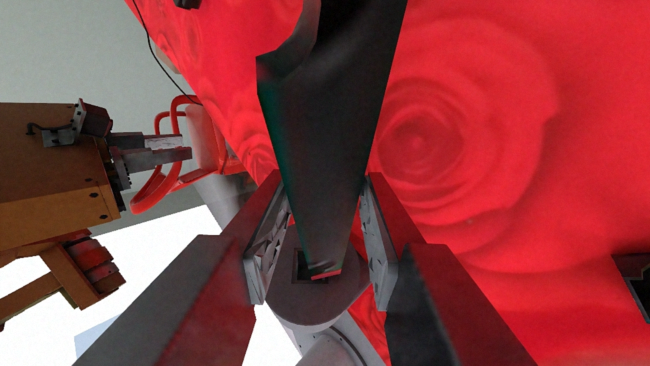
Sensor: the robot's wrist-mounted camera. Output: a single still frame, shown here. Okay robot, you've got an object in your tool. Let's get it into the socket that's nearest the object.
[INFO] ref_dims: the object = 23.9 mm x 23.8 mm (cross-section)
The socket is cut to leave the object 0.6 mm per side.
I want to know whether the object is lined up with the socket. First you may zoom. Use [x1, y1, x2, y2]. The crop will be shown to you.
[270, 190, 400, 320]
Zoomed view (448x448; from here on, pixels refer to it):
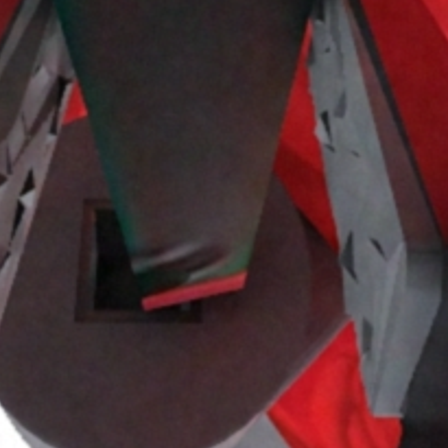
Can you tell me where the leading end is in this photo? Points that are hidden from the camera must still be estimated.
(183, 248)
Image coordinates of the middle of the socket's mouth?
(140, 257)
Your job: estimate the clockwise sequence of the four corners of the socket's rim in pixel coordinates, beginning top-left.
(93, 208), (188, 210), (190, 310), (86, 309)
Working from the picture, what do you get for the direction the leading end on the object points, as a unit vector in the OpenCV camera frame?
[0.01, 0.58, 0.82]
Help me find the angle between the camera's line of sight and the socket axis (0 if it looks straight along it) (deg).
19.2°
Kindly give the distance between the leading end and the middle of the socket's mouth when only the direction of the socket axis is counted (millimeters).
7.1 mm
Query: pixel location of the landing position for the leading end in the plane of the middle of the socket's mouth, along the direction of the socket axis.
(182, 258)
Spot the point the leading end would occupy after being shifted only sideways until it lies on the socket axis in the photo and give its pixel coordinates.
(140, 247)
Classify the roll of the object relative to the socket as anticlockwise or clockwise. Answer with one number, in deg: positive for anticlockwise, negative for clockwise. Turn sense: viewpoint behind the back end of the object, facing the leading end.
+11.3
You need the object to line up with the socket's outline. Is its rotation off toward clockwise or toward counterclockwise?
It's off toward counterclockwise.
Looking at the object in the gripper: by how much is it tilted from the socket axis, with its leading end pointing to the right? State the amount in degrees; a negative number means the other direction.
+3.9
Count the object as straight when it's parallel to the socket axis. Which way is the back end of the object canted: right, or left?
It's canted left.
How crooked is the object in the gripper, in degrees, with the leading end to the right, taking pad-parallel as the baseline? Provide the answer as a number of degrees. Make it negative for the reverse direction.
-0.1
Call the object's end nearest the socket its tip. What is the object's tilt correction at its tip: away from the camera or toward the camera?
The tip needs 5.9° toward the camera.
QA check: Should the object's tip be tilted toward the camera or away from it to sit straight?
The tip should be tilted 5.9° toward the camera.
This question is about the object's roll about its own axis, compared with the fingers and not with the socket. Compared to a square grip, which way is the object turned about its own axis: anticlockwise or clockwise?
Anticlockwise
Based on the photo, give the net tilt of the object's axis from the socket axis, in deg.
7.1°
